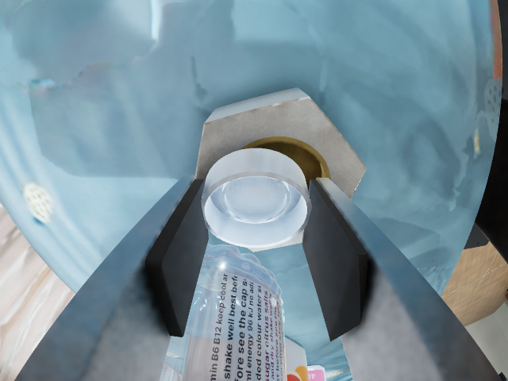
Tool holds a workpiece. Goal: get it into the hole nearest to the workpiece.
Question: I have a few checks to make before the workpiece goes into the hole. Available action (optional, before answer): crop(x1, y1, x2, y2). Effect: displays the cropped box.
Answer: crop(150, 10, 440, 300)
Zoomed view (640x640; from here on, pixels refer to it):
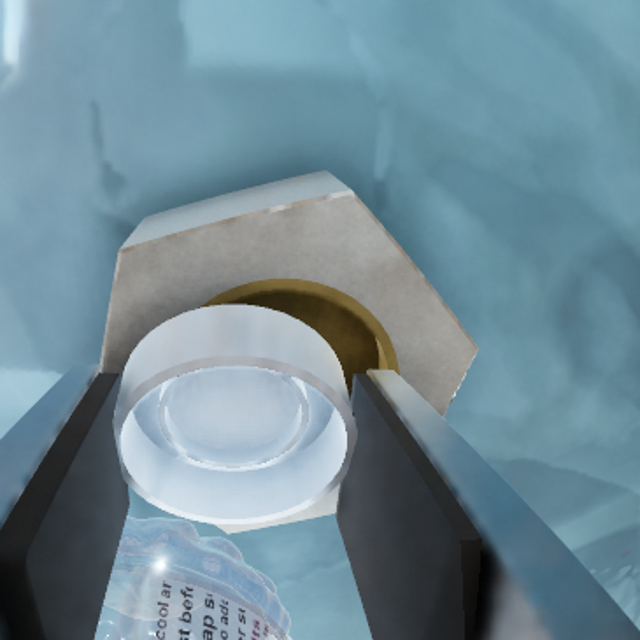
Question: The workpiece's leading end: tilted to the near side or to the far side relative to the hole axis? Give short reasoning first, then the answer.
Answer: Leading end at (233, 395)
10 mm back along its center line: (233, 443)
If it were straight, that would be at (232, 433)
The difference has a component of 10.7 px to the far side
At about 5.84 px/mm, that's 10.7 / 5.84 = 1.8 mm
Its tail end leans asin(1.8 / 10) = 10° that way, so its leading end points to the near side
Answer: near side
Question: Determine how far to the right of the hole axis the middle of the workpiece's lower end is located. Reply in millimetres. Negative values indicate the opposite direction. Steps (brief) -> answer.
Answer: Leading end at (233, 395), hole at (280, 394)
Gap along the axis ≈ 5.2 mm
Pushed straight in, it lands at (233, 378)
Its miss has a component of 46.3 px left
Scale that way ≈ 6.12 px/mm
Offset = 46.3 / 6.12 = 7.6 mm
Answer: -7.6
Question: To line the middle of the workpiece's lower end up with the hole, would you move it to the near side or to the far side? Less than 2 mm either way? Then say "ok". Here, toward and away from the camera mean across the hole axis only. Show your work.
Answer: Leading end at (233, 395), hole at (280, 394)
Gap along the axis ≈ 5.2 mm
Pushed straight in, it lands at (233, 378)
Its miss has a component of 18.2 px to the near side
Scale that way ≈ 5.27 px/mm
Offset = 18.2 / 5.27 = 3.5 mm
Answer: far side
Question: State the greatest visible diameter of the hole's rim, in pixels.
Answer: 219 px
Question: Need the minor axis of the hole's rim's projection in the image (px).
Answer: 188 px
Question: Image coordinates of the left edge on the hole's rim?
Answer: (170, 400)
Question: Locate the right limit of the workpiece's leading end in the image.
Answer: (343, 389)
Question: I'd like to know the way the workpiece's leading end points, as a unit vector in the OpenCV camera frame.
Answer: [0.00, -0.67, 0.74]
